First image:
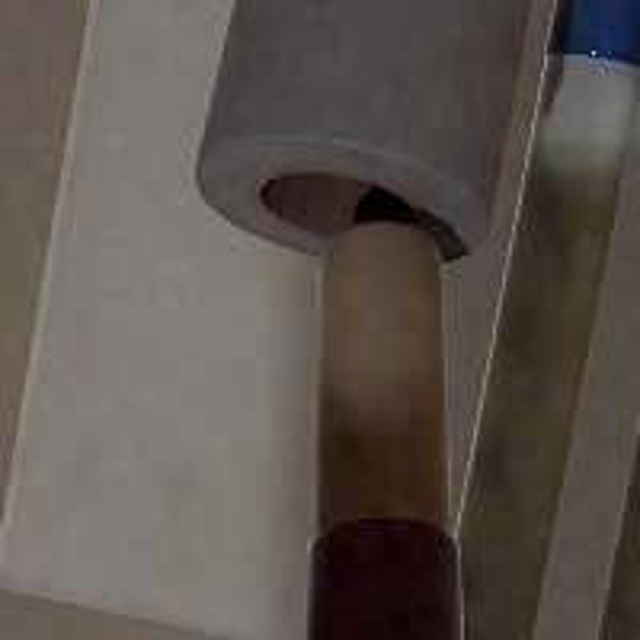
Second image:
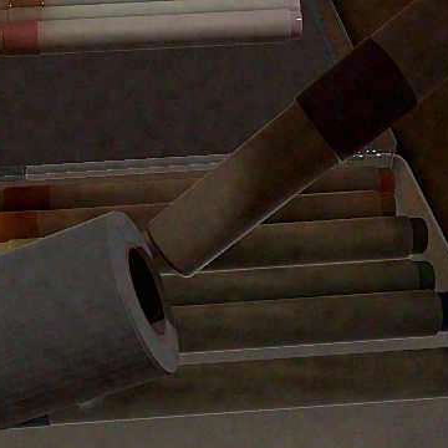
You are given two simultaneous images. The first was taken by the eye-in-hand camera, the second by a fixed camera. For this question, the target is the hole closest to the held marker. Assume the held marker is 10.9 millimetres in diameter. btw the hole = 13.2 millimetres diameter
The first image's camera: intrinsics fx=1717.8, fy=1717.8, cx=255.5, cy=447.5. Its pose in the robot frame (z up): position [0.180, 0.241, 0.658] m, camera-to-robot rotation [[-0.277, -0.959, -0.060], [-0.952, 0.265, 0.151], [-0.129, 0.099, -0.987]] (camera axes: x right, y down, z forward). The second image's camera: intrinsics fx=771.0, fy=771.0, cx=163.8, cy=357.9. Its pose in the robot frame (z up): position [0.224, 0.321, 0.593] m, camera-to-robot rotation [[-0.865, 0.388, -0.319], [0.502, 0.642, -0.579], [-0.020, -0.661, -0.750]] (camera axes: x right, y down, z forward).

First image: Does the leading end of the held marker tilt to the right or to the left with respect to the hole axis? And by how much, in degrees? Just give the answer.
left, 10°
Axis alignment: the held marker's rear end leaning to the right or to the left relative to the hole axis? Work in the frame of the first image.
right
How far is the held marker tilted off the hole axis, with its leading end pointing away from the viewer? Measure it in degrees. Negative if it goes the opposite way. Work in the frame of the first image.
+16
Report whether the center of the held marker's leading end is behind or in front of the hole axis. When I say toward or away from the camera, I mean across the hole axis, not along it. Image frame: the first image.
in front
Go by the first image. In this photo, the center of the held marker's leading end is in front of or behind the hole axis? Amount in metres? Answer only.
in front, 0.0025 m
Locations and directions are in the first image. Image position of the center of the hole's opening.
(339, 209)
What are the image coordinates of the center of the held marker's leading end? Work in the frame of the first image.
(379, 252)
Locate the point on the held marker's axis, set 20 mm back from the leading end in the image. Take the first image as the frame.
(382, 473)
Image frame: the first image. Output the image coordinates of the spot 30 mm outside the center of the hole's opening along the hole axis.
(264, 565)
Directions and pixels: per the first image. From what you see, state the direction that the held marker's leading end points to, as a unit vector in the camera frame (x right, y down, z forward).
[0.03, -0.87, 0.50]
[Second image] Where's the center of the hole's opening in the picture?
(147, 292)
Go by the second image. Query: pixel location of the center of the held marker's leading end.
(165, 253)
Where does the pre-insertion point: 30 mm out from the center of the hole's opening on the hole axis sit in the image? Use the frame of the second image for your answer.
(355, 219)
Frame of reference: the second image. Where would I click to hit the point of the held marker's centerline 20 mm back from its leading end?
(279, 162)
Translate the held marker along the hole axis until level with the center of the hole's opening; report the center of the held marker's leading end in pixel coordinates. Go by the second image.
(139, 262)
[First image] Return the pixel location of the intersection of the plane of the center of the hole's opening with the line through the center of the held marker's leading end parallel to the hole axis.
(389, 207)
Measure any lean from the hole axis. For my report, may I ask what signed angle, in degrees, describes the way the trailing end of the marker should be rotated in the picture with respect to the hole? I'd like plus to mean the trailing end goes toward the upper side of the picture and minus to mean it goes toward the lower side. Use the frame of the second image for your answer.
-18°
